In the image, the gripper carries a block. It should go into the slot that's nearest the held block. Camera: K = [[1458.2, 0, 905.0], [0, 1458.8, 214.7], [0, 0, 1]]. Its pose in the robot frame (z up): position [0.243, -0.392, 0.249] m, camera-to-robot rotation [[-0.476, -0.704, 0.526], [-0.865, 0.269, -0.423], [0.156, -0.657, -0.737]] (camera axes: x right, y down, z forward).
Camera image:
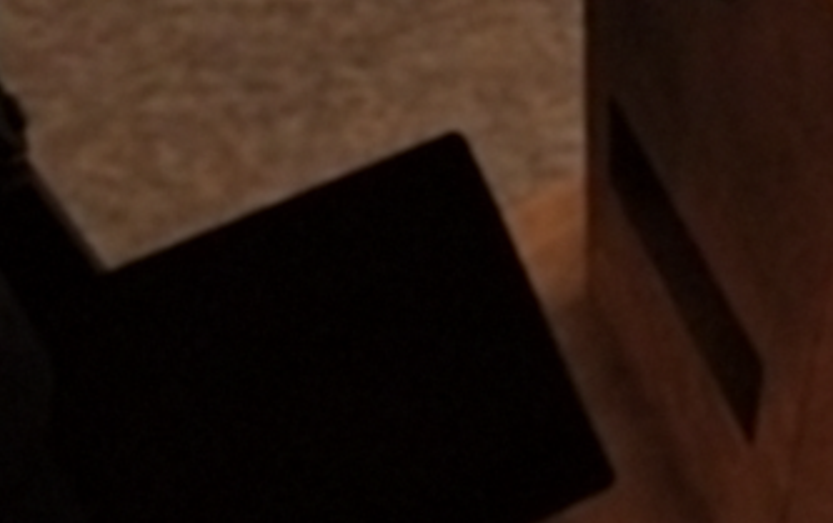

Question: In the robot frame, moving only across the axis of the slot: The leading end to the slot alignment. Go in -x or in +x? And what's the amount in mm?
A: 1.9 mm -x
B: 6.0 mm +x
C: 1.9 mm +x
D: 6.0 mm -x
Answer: C
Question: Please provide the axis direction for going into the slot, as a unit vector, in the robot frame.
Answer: [0.00, -1.00, 0.00]
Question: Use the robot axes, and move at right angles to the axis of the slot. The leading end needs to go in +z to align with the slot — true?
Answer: no
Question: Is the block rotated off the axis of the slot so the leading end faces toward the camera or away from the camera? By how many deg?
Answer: 11.9° toward
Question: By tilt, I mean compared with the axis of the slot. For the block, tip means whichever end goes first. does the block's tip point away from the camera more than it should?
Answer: no
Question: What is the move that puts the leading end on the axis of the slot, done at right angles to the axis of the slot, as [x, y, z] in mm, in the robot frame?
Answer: [1.9, 0.0, -4.7]
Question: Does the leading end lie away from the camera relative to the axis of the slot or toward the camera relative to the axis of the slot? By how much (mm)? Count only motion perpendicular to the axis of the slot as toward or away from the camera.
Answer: 4.9 mm toward
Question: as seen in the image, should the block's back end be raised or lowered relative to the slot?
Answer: it should be raised.
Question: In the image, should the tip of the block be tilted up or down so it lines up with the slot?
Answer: down
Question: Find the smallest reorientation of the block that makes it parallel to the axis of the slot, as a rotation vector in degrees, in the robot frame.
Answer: [14, 0, 1]
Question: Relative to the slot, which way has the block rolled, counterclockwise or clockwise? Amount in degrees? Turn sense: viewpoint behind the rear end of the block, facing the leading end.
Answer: 0.2° clockwise
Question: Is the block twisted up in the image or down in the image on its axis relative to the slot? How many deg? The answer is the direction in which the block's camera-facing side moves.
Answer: 0.2° down
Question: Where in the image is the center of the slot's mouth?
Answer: (678, 264)
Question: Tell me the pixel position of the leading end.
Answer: (537, 299)
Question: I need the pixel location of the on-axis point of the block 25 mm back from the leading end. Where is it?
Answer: (383, 367)
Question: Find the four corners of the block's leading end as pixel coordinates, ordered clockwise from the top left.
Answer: (458, 122), (497, 202), (621, 487), (588, 420)
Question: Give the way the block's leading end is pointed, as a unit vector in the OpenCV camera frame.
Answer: [0.89, -0.40, 0.22]
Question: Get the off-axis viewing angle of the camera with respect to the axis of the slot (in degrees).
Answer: 74.0
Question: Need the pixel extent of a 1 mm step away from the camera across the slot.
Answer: 1.7
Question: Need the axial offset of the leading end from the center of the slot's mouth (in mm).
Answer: 24.7
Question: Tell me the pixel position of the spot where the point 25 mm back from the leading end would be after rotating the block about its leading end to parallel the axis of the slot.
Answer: (374, 348)
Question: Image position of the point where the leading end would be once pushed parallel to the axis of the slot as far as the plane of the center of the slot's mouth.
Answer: (684, 254)
